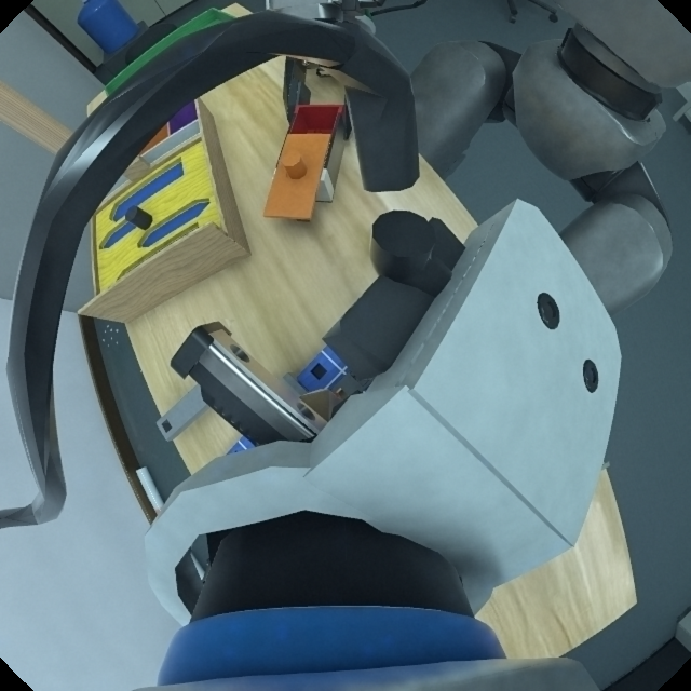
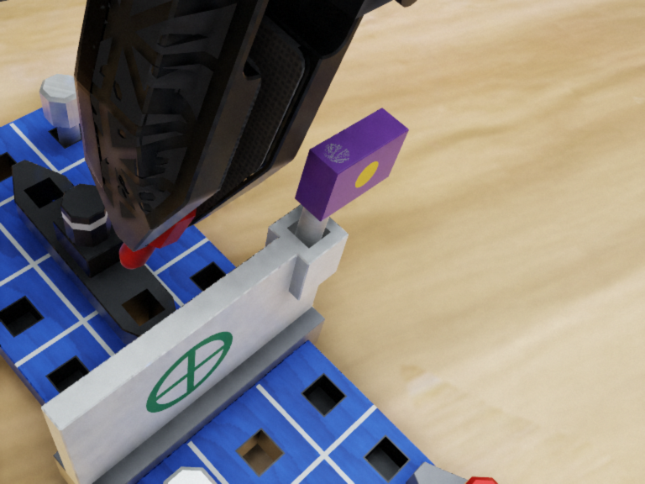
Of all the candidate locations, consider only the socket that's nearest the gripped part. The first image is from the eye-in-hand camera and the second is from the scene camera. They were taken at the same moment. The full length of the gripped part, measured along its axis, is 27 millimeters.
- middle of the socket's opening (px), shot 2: [143, 307]
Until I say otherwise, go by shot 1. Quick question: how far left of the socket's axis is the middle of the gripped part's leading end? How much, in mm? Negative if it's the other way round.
-0.1
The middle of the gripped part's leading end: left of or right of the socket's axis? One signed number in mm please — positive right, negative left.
0.1
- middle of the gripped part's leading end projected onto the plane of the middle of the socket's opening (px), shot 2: [133, 305]
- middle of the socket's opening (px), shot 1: [340, 396]
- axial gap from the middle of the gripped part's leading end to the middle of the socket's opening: 20.3 mm
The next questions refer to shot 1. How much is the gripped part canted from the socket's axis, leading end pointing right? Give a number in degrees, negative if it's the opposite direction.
-2
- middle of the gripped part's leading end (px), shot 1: [335, 395]
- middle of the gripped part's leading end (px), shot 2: [128, 261]
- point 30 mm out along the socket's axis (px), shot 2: [138, 238]
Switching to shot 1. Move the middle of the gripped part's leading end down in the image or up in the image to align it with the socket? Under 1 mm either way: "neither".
down
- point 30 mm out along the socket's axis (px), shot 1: [332, 401]
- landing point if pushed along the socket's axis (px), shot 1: [340, 392]
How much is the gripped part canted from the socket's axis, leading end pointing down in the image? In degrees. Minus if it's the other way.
-21
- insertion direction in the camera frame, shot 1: [0.13, 0.06, 0.99]
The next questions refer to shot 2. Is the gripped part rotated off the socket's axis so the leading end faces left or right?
left
